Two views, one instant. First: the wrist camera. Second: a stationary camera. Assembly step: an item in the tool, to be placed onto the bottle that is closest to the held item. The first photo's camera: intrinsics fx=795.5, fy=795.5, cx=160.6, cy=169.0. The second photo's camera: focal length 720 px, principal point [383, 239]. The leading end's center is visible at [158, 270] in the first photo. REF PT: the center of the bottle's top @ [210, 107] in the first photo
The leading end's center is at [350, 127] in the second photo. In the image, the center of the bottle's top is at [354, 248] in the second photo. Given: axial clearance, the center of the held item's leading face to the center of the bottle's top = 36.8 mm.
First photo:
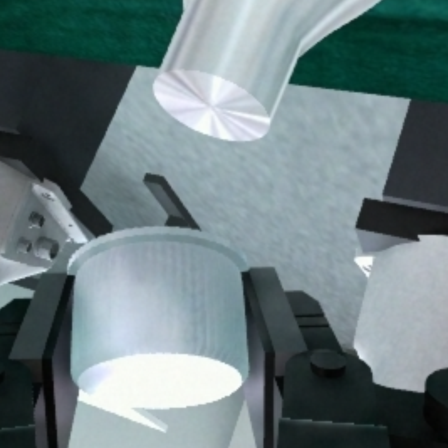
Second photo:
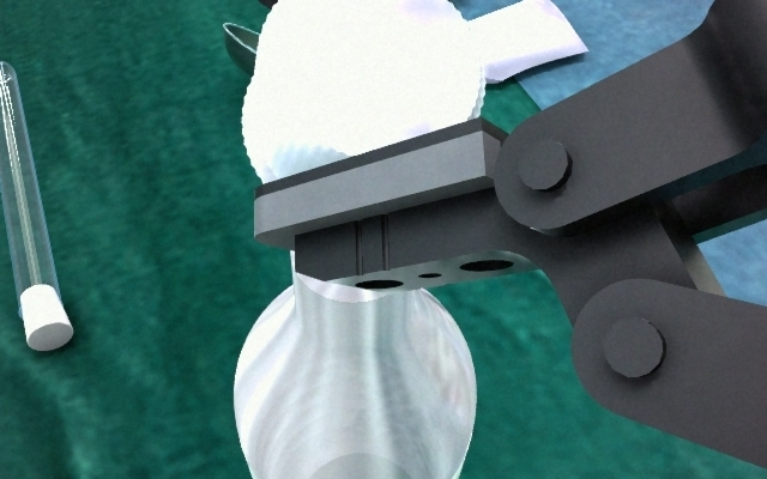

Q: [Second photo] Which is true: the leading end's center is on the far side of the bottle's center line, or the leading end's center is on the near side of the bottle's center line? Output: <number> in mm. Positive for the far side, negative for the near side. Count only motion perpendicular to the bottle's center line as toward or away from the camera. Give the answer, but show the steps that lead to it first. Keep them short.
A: The second photo: leading end at [350, 127], bottle at [354, 248]
The first photo: leading end at [158, 270], bottle at [210, 107]
Let g be the gap along the axis, d the offset away from the second photo's camera, and s the offset to the right in the second photo
s ≈ 0.1 mm
In the second photo it looks 19.7 mm out along the axis: 0.59 g + 0.8 d = 19.7
In the first photo it looks 32.6 mm out along the axis: 0.89 g + 0.06 d - 0.45 s = 32.6
Solving: g = 36.9 mm, d = -2.6 mm
So: -2.6
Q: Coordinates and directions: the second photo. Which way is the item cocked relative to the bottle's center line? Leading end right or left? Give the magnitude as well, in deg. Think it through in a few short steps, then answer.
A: Leading end at [350, 127]
20 mm back along its center line: [374, 67]
If it were straight, that would be at [346, 23]
The difference has a component of 25.9 px right
At about 7.24 px/mm, that's 25.9 / 7.24 = 3.6 mm
Its tail end leans asin(3.6 / 20) = 10° that way, so its leading end points left
So: Left, 10°
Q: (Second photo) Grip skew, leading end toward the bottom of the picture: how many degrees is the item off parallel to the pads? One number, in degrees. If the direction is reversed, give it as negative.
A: 0
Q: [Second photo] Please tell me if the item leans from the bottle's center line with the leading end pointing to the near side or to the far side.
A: Far side
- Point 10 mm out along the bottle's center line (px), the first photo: [193, 148]
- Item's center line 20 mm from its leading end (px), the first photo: [159, 372]
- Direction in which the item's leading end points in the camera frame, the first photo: [-0.01, -0.83, 0.56]
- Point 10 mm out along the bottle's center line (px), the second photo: [352, 217]
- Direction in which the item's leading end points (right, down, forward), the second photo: [-0.21, 0.26, 0.94]
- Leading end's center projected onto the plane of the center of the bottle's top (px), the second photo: [354, 258]
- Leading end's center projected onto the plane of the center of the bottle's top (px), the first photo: [222, 111]
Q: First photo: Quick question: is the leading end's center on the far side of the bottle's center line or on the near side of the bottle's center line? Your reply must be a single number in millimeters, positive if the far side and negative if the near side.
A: -0.4
